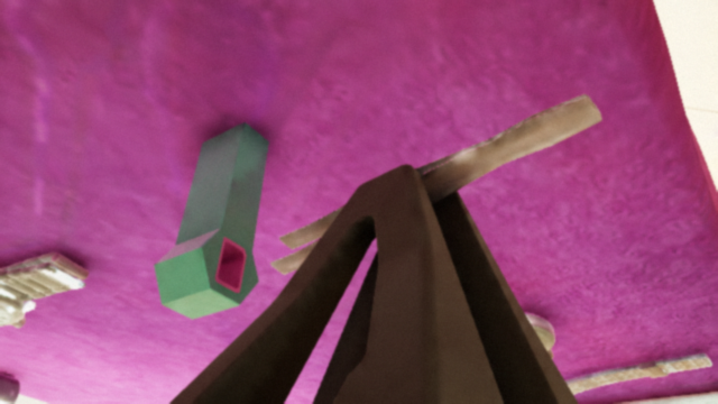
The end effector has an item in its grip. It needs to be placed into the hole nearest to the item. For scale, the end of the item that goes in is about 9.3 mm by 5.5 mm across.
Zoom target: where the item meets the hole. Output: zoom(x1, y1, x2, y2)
zoom(170, 160, 370, 360)
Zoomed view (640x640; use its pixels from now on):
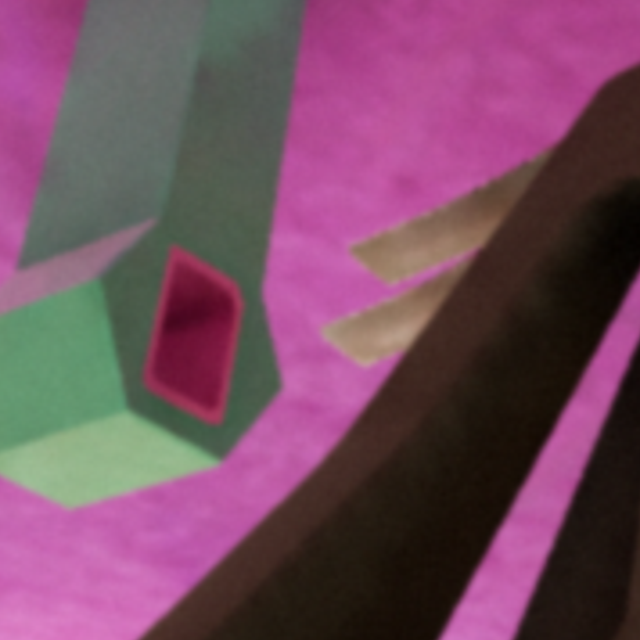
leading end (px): [352, 307]
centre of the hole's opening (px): [195, 335]
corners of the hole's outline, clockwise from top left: [175, 256], [238, 296], [216, 415], [150, 377]
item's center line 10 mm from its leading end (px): [446, 261]
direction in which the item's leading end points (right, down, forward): [-0.76, 0.39, 0.52]
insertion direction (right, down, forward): [-0.81, 0.29, 0.51]
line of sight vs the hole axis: 47°
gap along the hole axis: 19 mm
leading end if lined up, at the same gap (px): [368, 276]
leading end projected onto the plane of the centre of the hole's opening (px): [177, 366]

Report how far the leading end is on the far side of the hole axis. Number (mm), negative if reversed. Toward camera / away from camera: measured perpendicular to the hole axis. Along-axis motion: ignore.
-3

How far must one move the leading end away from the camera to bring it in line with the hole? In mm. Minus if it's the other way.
3

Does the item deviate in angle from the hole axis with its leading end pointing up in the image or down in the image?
down

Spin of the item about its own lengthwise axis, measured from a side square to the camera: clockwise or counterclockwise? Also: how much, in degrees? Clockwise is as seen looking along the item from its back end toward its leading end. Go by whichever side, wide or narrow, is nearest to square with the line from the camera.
counterclockwise, 36°

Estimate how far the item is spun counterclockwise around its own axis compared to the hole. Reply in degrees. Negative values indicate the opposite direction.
-11

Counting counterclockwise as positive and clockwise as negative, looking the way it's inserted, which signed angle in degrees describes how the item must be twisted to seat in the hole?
11°
